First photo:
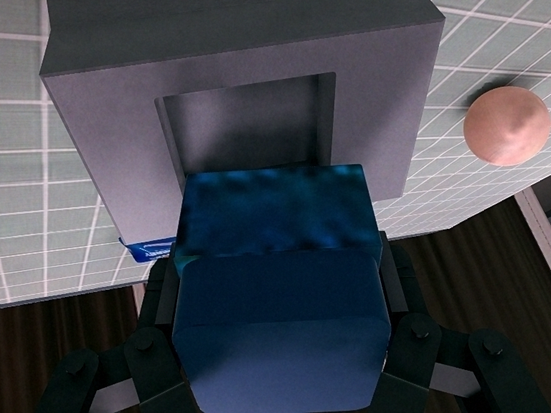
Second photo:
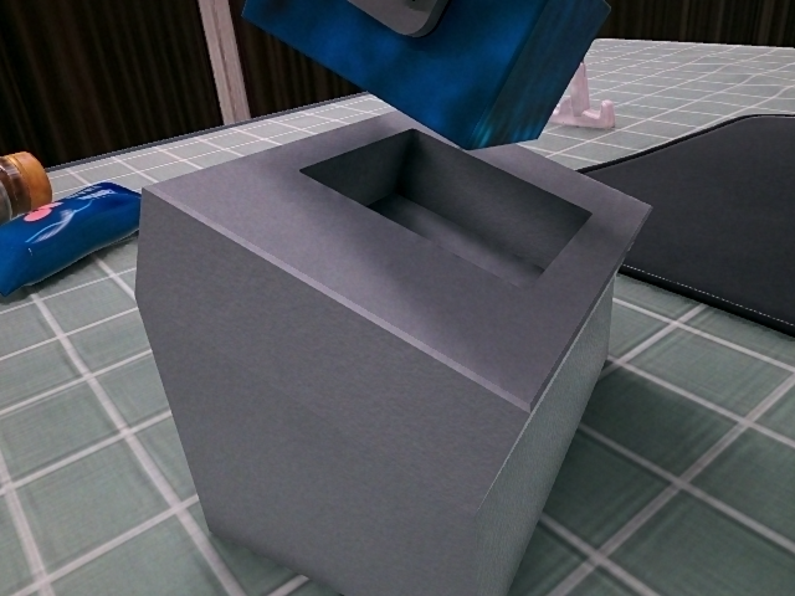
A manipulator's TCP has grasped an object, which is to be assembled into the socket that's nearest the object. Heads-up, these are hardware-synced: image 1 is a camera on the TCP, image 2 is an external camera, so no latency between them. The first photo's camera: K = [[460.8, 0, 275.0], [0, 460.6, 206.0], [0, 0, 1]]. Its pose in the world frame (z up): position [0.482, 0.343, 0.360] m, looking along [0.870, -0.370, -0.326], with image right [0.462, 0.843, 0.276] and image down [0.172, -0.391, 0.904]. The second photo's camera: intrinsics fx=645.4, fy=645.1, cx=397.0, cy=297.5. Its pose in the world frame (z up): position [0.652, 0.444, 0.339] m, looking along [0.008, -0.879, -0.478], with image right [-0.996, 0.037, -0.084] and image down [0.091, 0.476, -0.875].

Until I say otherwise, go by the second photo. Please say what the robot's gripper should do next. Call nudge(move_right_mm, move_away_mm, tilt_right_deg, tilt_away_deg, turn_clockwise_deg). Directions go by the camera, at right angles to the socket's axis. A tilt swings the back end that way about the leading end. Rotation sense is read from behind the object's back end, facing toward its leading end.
nudge(22.3, -3.3, -8, -6, 0)
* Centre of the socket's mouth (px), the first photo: (253, 152)
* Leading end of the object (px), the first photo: (278, 228)
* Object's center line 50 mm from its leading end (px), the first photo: (283, 340)
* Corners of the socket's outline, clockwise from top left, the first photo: (152, 98), (336, 71), (328, 193), (188, 217)
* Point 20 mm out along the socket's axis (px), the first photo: (262, 189)
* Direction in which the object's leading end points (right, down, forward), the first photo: [-0.03, -0.70, 0.72]
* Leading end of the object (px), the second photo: (406, 85)
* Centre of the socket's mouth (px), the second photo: (459, 193)
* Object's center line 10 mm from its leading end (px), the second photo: (423, 47)
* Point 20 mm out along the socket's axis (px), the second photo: (484, 125)
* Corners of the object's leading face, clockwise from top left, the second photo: (238, 15), (366, 41), (538, 140), (467, 152)
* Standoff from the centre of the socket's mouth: 2.2 cm
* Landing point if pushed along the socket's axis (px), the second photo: (383, 163)
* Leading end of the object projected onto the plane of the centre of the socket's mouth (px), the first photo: (268, 188)

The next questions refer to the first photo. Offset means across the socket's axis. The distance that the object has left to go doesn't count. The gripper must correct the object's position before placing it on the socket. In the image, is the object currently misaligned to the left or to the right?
To the right
